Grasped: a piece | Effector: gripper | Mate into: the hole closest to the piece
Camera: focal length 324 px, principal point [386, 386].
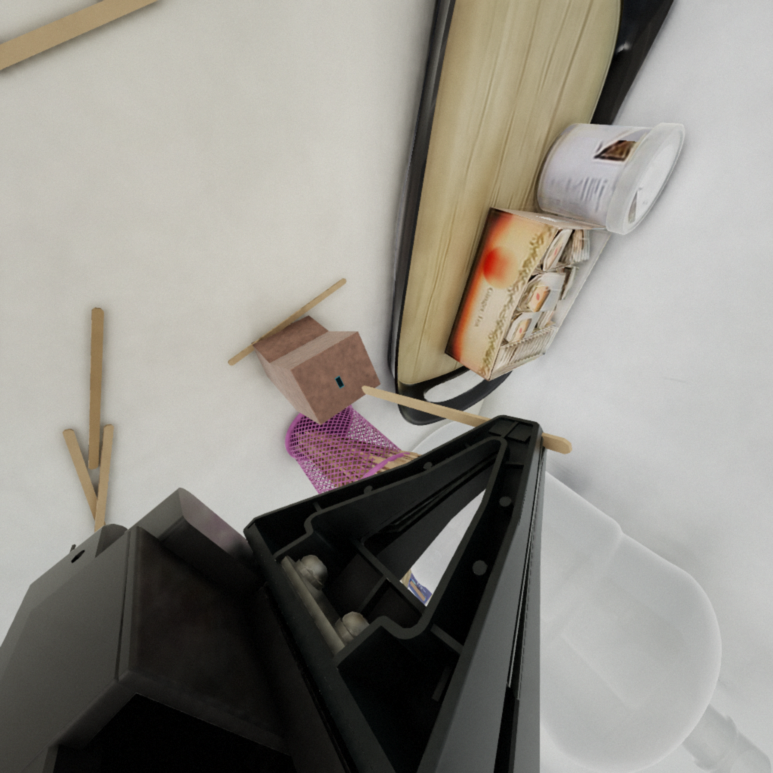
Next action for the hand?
It's lined up and straight, so guide it straight in.

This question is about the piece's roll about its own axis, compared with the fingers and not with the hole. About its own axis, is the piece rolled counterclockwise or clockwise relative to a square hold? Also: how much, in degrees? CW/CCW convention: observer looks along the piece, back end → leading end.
Can't tell exactly from this view: somewhere between 38° clockwise and 4° clockwise. I'd look again from closer, or from another side.

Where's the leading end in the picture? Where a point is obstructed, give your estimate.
[363, 389]

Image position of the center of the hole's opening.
[339, 382]

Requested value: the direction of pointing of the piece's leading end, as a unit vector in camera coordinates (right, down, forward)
[-0.57, -0.14, 0.81]

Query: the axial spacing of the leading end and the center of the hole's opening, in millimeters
29.9 mm

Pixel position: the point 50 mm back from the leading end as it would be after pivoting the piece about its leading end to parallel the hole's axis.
[423, 407]
